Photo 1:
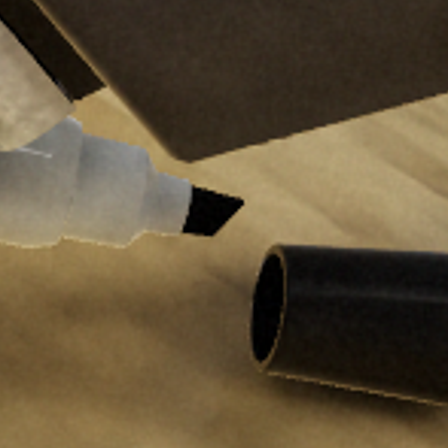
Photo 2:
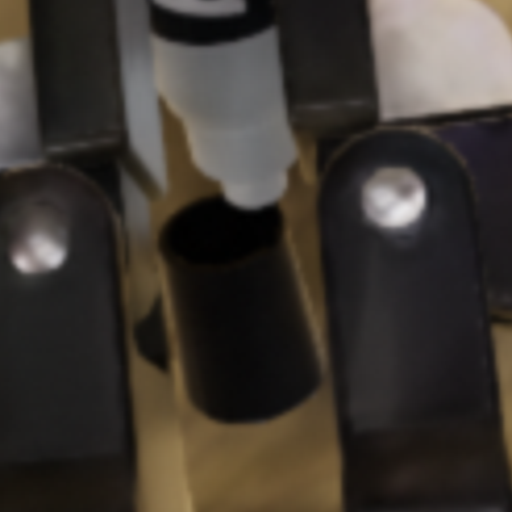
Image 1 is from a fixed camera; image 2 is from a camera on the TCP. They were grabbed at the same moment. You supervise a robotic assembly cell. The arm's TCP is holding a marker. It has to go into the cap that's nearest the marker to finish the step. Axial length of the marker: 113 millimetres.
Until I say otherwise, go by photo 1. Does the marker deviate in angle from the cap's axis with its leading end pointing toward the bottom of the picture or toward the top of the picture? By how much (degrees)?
5 deg down
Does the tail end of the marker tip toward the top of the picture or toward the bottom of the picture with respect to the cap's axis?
up
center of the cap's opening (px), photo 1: (267, 307)
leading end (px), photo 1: (239, 213)
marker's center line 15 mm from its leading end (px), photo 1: (116, 186)
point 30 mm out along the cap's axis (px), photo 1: (15, 277)
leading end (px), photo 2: (265, 238)
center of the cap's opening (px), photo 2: (220, 230)
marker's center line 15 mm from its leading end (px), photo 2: (246, 134)
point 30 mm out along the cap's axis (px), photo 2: (171, 12)
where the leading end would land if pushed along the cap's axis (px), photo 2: (272, 270)
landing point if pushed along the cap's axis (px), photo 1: (278, 217)
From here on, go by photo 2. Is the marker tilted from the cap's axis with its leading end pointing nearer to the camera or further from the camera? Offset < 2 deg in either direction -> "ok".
further
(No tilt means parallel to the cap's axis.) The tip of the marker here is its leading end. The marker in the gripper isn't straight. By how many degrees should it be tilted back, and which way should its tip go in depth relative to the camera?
5°, tip toward the camera
